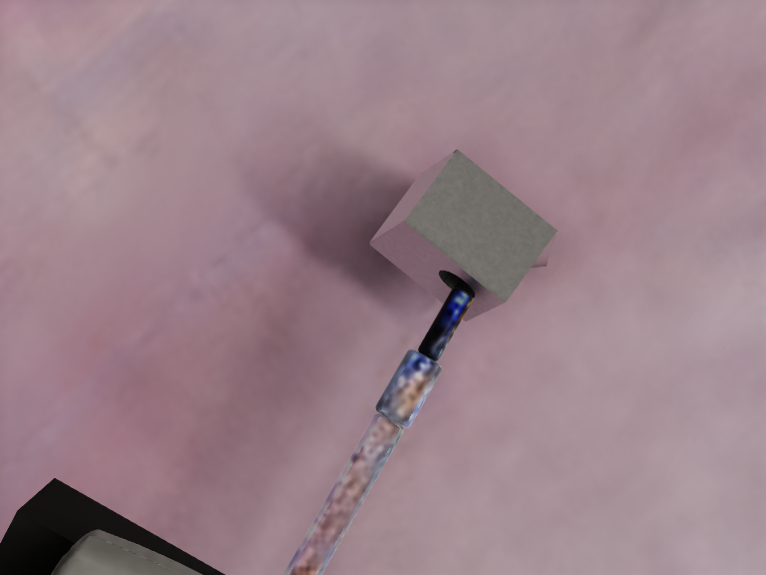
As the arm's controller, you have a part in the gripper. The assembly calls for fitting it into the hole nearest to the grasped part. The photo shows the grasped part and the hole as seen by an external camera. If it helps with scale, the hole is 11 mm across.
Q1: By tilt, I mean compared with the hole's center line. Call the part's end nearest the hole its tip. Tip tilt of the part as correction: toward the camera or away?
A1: As correction, the tip should be tilted 14° away from the camera.

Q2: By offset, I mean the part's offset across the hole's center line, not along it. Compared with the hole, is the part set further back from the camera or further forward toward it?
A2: Further forward

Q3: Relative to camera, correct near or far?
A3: Far

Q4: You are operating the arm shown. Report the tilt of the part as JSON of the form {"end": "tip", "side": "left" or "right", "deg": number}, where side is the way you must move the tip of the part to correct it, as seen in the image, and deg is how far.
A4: {"end": "tip", "side": "right", "deg": 6}

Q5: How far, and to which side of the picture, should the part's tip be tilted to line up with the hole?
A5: 6° to the right

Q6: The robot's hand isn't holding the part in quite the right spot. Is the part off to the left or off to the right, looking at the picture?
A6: It's off to the right.

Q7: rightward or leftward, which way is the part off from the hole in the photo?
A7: rightward
